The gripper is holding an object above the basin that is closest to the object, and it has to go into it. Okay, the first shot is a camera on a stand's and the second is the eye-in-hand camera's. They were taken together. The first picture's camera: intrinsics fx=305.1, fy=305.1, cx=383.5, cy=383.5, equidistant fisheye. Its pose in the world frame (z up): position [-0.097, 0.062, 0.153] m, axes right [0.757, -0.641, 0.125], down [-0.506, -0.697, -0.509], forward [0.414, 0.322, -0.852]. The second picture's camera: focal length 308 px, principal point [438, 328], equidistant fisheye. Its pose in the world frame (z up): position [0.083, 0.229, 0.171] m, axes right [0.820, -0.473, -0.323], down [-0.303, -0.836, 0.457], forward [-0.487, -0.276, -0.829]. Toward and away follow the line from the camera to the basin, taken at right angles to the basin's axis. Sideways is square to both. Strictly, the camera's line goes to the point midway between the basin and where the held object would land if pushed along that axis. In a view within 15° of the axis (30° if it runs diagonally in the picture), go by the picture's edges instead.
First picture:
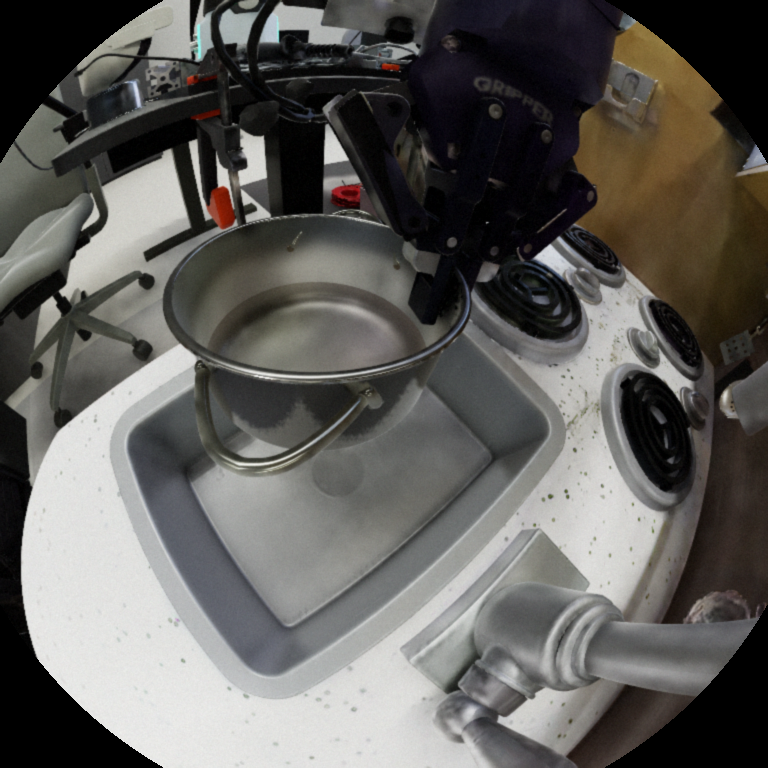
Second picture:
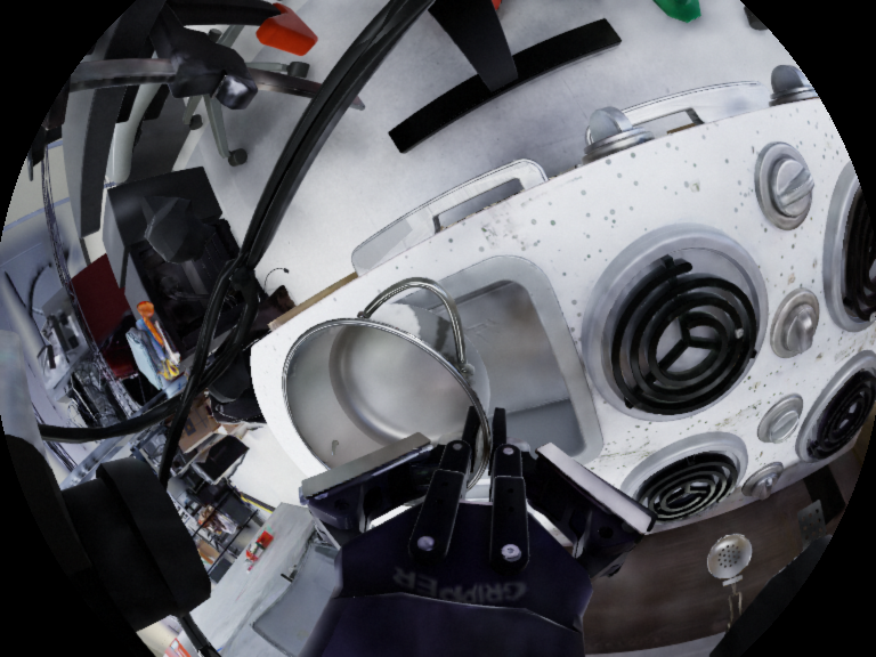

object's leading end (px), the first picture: [316, 362]
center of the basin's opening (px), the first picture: [339, 439]
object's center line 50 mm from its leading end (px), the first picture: [317, 284]
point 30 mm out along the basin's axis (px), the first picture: [339, 415]
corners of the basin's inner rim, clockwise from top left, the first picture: [120, 433], [398, 276], [557, 425], [260, 686]
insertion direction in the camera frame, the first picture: [-0.13, 0.51, 0.85]
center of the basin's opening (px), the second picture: [427, 412]
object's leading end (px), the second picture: [409, 380]
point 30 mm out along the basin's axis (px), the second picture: [413, 438]
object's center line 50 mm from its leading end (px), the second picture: [381, 419]
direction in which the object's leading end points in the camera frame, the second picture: [0.26, -0.33, 0.91]
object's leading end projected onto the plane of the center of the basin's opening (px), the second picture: [416, 370]
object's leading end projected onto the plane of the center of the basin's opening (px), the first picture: [317, 373]
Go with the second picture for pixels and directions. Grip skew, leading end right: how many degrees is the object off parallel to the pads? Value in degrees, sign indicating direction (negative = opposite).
4
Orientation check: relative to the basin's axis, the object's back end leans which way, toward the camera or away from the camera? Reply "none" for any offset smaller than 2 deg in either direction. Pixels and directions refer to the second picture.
toward
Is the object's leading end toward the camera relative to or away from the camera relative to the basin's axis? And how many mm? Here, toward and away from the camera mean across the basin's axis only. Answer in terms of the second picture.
toward, 34.4 mm
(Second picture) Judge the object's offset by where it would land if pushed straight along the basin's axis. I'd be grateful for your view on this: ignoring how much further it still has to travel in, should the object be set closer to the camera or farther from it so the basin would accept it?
farther
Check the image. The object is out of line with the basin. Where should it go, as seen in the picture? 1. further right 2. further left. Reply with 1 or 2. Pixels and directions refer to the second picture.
1
